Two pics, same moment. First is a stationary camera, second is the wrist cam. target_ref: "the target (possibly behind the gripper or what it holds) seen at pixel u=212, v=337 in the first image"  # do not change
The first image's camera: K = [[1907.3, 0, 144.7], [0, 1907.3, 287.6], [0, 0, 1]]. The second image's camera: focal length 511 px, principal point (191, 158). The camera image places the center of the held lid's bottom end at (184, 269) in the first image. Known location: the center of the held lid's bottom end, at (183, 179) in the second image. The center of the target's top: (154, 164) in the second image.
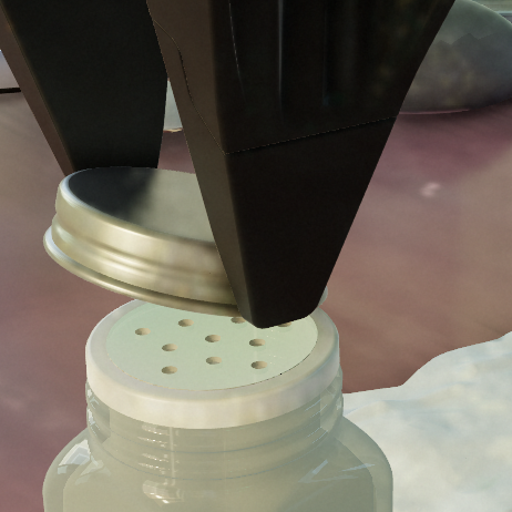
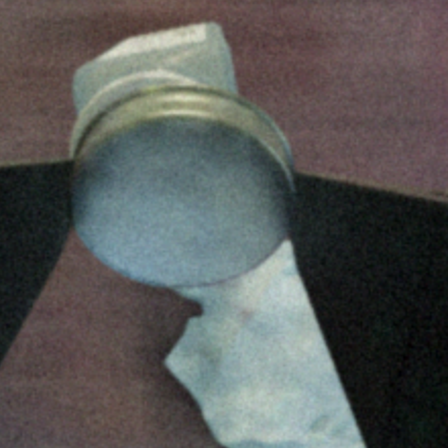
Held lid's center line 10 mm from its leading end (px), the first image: (196, 208)
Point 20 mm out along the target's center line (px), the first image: (206, 219)
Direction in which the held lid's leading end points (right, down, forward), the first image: [-0.17, 0.94, 0.29]
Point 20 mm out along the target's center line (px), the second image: (144, 199)
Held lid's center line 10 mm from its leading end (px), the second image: (181, 211)
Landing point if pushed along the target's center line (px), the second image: (185, 164)
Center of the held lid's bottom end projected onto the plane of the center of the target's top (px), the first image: (187, 322)

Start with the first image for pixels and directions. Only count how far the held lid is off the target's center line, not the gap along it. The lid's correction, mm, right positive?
3.8 mm

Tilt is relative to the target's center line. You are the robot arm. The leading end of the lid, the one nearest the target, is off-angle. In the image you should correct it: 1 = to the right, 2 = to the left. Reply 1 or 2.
1

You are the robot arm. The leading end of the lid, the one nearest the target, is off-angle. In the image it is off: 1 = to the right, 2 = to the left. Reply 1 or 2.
2

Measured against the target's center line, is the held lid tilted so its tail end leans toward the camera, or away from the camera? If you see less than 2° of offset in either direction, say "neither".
Away

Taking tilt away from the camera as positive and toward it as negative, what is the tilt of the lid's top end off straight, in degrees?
+9.5°

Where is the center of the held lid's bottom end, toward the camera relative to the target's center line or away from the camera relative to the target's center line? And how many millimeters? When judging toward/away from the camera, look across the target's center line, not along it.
5.6 mm away

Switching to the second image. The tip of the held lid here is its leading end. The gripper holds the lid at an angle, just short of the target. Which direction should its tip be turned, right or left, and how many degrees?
Right, 3.4 degrees

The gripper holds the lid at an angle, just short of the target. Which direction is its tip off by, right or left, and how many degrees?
Left, 3.4 degrees

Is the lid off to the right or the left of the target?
It's off to the right.
